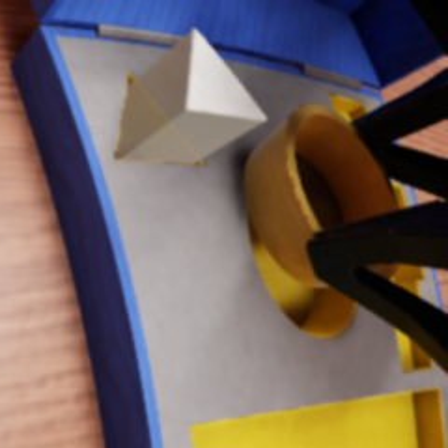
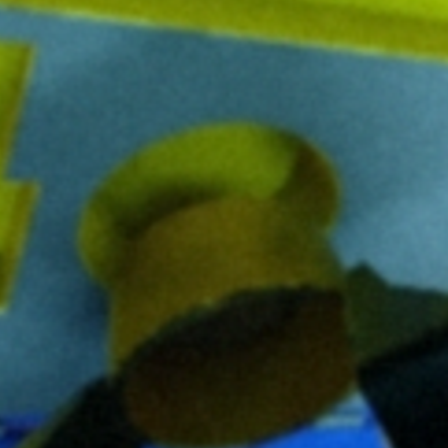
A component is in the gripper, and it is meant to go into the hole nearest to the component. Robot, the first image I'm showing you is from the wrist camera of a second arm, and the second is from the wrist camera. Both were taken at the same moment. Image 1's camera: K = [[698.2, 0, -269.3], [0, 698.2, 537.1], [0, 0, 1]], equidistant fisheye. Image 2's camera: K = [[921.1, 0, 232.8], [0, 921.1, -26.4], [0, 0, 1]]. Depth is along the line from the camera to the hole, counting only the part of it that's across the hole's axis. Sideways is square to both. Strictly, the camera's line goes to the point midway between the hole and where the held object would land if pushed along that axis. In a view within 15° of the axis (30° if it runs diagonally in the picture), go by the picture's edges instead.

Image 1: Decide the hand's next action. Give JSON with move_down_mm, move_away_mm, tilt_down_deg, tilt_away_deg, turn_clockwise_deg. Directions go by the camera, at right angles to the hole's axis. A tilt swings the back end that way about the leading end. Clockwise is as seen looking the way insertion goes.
{"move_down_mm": 12.5, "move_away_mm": 1.9, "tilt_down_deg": 1, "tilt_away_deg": 1, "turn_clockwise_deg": 0}
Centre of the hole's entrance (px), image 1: (308, 251)
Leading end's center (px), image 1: (296, 214)
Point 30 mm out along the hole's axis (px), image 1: (371, 229)
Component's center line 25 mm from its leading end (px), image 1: (347, 192)
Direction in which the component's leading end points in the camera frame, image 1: [0.00, -0.08, 1.00]
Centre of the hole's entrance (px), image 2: (213, 224)
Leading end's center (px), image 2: (221, 272)
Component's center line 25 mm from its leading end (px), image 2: (247, 372)
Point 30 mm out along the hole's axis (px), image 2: (243, 342)
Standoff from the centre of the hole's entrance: 3.1 mm
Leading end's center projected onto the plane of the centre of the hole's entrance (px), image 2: (218, 261)
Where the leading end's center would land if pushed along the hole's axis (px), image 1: (290, 216)
